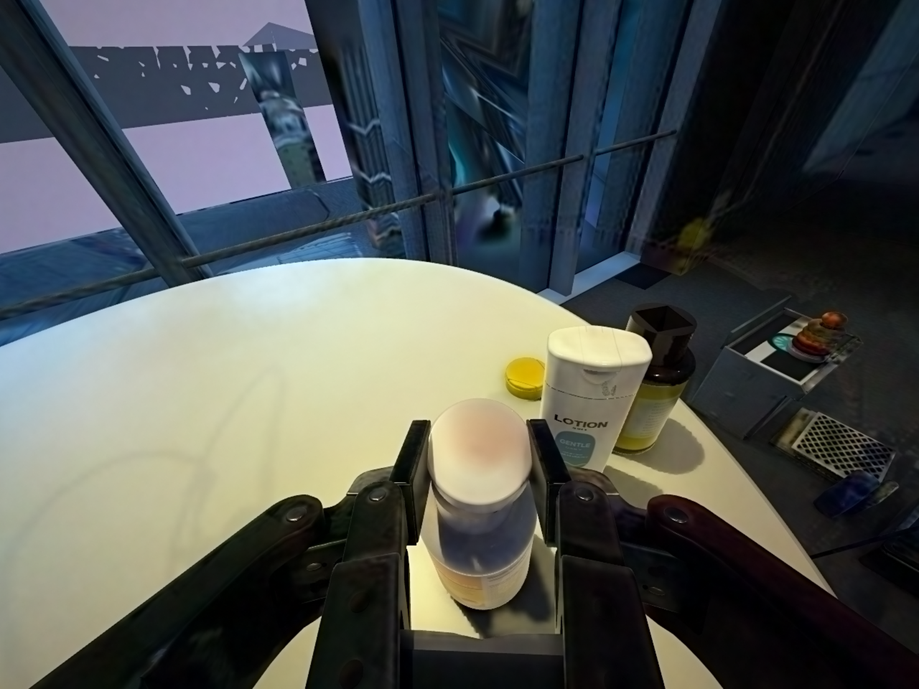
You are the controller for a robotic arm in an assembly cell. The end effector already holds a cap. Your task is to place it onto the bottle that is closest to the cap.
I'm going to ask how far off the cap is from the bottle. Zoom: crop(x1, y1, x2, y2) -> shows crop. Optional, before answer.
crop(400, 400, 560, 560)
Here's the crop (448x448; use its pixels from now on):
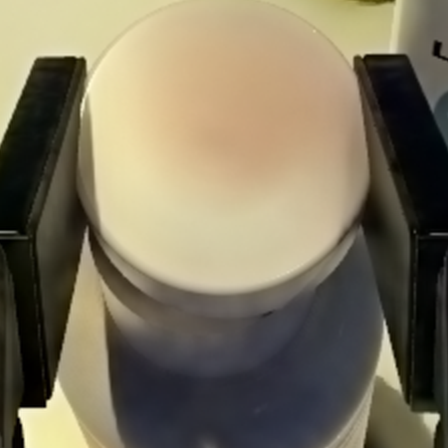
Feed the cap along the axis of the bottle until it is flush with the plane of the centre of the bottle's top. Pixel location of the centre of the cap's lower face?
(227, 207)
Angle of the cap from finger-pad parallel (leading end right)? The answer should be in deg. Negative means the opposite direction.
1
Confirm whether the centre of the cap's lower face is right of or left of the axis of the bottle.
Right
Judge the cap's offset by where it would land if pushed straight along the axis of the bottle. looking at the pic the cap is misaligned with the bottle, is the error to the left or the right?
to the right
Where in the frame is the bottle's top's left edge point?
(86, 221)
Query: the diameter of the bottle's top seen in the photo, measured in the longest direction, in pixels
233 px
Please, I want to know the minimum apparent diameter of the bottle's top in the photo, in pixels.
222 px
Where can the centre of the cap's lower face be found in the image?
(223, 160)
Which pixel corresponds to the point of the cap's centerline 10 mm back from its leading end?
(220, 133)
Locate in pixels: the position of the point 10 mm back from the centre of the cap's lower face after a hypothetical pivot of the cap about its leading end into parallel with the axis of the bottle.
(219, 120)
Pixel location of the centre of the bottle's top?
(202, 210)
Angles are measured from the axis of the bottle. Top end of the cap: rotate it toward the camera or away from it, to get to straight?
Away
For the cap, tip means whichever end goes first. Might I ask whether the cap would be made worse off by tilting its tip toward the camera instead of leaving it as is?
No
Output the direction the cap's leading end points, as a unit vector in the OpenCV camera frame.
[0.08, 0.63, 0.77]
